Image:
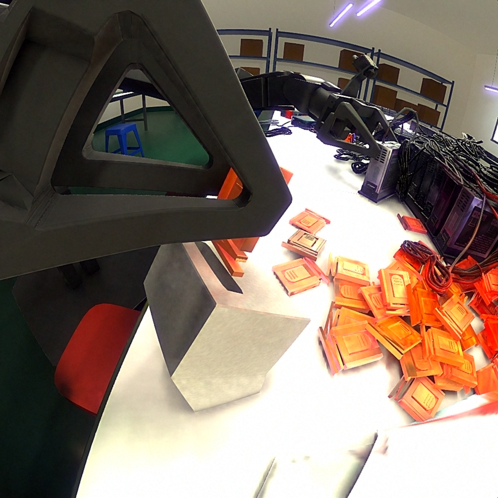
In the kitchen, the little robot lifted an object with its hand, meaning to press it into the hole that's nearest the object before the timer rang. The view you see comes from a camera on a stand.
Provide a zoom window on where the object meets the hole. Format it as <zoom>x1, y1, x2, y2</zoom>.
<zoom>170, 200, 270, 300</zoom>
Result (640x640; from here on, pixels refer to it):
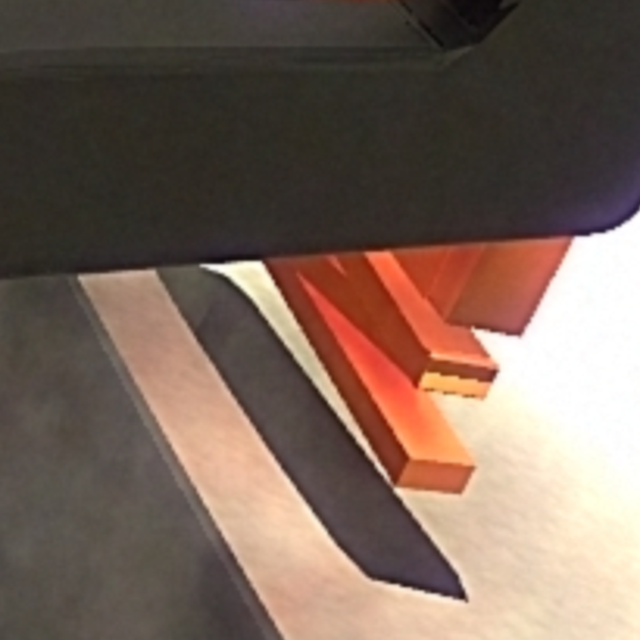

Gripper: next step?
Swing the object's back end 5° to the right and 10° away from the viewer, pivoting on its leading end. Shift the object 0.15 cm toward the viewer. Then push it straight in.

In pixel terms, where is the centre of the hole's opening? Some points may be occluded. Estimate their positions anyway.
(283, 400)

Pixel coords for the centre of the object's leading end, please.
(317, 311)

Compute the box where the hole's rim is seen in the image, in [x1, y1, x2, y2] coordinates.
[146, 248, 466, 595]

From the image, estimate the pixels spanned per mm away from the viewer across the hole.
5.6

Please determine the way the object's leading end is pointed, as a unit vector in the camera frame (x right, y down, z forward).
[-0.43, 0.82, 0.37]

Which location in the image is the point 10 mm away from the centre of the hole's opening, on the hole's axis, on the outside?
(370, 254)

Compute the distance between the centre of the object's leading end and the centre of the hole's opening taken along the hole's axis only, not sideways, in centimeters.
0.52 cm

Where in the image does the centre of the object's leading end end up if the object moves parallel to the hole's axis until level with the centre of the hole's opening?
(274, 385)

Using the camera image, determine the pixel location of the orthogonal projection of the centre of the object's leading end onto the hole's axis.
(327, 325)
